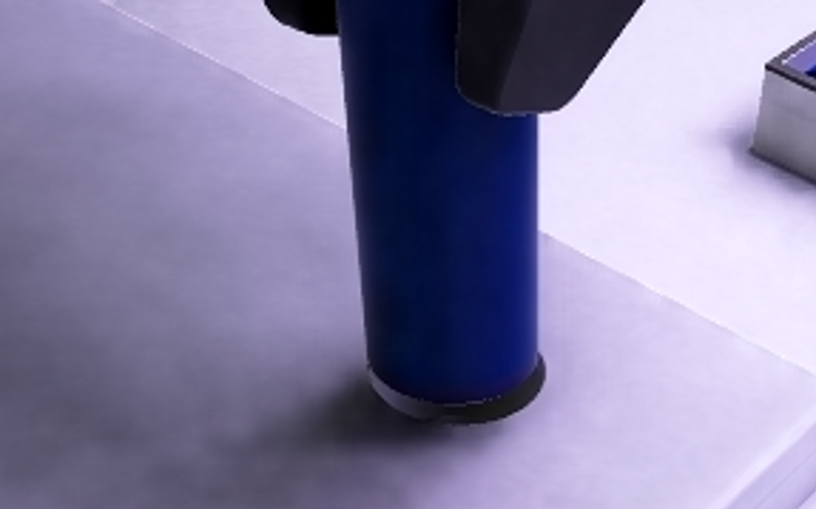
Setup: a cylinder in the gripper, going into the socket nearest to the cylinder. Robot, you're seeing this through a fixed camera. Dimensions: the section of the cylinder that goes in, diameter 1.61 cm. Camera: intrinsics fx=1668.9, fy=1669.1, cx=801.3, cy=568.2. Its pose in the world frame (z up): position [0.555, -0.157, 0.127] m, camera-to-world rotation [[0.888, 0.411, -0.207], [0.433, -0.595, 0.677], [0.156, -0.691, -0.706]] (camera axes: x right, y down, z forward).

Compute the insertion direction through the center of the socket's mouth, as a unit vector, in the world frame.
[0.00, 0.00, -1.00]
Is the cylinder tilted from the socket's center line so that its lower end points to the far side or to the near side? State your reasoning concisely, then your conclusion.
Lower end at (453, 355)
30 mm back along its center line: (440, 64)
If it were straight, that would be at (456, 72)
The difference has a component of 6.7 px to the far side
At about 6.28 px/mm, that's 6.7 / 6.28 = 1.1 mm
Its tail end leans asin(1.1 / 30) = 2° that way, so its lower end points to the near side
So: Near side
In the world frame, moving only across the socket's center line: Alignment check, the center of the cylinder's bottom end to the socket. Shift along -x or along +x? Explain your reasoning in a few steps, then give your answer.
Move right ≈ 0.4 mm, along [0.83, 0.56, 0.00]
Move to the far side ≈ 2.6 mm, along [-0.56, 0.83, 0.00]
x: 0.4 × 0.83 + 2.6 × -0.56 = -1.1 mm
So: -x
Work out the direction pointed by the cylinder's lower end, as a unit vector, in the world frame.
[0.06, -0.01, -1.00]
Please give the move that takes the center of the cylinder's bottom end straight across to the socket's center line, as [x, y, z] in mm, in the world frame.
[-1.2, 2.4, 0.0]
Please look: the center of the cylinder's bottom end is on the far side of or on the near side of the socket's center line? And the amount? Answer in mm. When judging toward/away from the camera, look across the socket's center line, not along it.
Near side, 2.6 mm
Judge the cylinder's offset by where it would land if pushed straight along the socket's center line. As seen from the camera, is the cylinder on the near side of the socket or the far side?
near
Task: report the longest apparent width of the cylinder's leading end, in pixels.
171 px
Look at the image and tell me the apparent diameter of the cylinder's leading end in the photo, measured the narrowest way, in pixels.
102 px
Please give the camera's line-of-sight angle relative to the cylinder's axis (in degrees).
53 degrees
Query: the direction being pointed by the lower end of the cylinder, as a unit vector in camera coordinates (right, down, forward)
[-0.11, 0.72, 0.69]
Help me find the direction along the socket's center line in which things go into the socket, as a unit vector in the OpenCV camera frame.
[-0.16, 0.69, 0.71]
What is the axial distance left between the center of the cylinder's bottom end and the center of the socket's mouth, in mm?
3.6 mm
